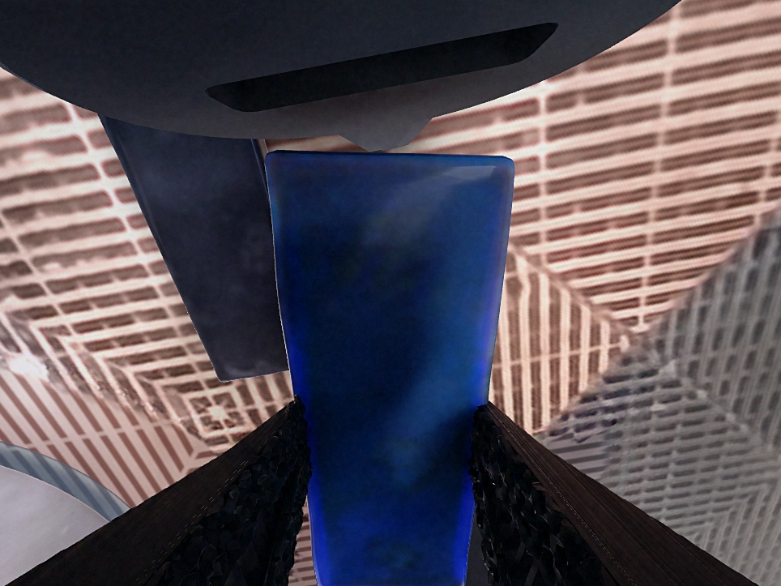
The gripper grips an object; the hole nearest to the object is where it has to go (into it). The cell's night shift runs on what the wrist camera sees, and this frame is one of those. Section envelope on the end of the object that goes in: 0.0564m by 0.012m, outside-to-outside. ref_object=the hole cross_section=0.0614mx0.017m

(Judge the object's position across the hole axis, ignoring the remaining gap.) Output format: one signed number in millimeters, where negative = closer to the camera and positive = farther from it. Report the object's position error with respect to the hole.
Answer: 7.7

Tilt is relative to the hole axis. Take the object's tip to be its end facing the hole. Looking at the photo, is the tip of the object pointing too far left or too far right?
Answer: It's pointing too far right.

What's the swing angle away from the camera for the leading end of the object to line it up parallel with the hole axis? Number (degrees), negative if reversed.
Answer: -2

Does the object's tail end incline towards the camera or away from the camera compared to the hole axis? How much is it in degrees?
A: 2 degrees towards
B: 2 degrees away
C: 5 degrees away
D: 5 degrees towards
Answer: A
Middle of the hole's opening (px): (380, 73)
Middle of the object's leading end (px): (391, 154)
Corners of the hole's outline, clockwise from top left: (195, 89), (567, 18), (524, 62), (242, 114)
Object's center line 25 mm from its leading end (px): (390, 263)
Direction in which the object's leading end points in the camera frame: [0.02, -0.94, -0.33]
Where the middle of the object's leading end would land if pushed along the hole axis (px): (380, 87)
